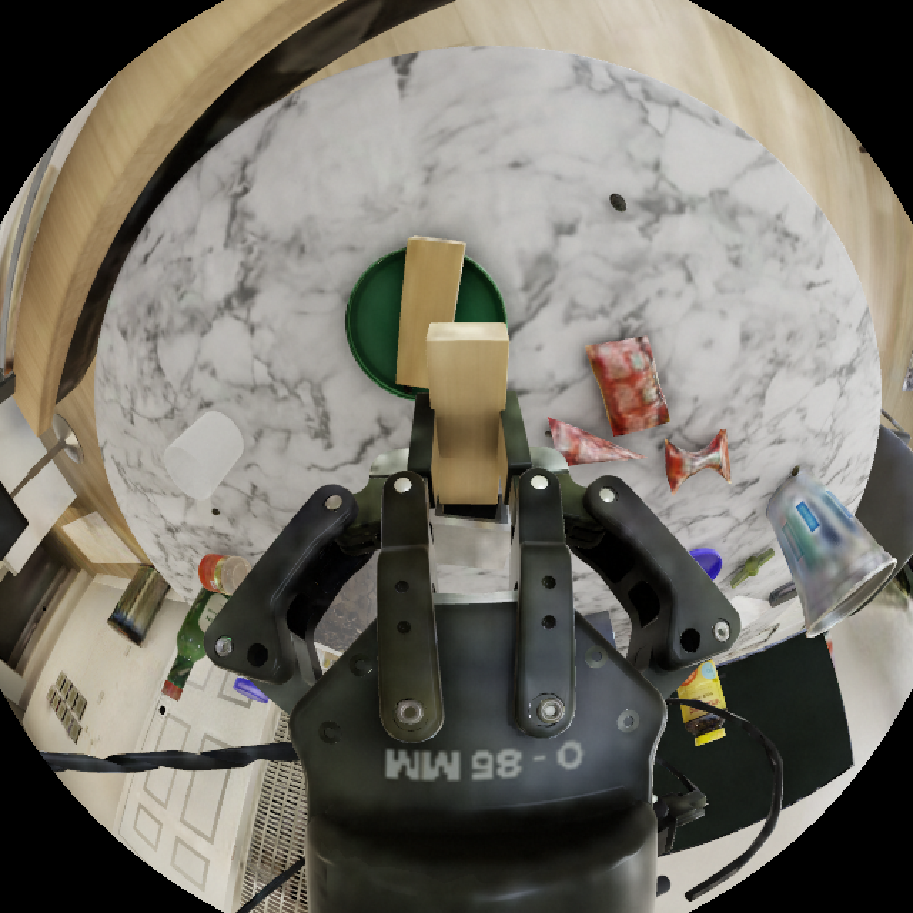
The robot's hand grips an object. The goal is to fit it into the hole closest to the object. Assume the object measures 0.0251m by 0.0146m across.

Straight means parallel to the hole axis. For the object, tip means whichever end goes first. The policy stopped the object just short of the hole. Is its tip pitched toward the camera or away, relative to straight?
Its tip is pitched away from the camera.

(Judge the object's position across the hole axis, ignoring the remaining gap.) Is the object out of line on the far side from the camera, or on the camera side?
On the far side from the camera, 3 mm.

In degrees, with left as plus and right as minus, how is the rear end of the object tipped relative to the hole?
+6.1°

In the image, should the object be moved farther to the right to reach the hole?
Yes

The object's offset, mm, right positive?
-3 mm
